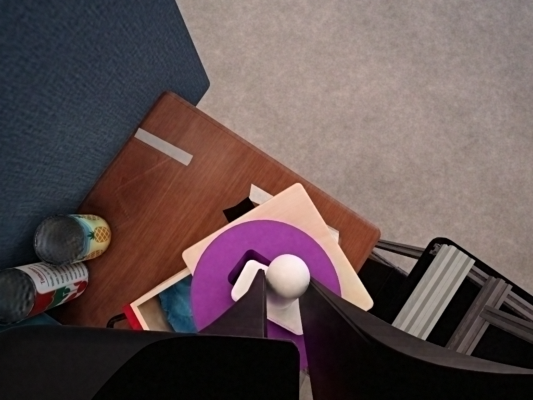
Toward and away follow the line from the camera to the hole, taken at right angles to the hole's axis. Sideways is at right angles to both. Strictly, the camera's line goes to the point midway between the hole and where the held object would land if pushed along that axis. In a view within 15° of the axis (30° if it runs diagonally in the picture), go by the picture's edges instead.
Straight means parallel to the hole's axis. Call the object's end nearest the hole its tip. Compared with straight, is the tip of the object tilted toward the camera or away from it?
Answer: The tip is tilted 3° away from the camera.
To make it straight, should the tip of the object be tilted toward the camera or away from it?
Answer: The tip should be tilted 3° toward the camera.
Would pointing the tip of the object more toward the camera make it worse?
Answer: No
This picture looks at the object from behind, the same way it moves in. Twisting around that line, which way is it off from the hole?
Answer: Counterclockwise.
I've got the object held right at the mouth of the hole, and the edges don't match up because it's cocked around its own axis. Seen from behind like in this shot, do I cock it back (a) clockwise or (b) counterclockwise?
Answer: a
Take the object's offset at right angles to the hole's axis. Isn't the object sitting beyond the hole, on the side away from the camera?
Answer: No
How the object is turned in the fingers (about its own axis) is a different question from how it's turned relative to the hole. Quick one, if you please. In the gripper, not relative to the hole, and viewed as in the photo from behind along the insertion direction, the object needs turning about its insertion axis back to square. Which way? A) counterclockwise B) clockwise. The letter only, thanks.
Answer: A
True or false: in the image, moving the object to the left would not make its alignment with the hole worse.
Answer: True
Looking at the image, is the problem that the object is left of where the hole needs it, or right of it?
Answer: It's right of it.
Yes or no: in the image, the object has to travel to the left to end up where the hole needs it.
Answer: Yes
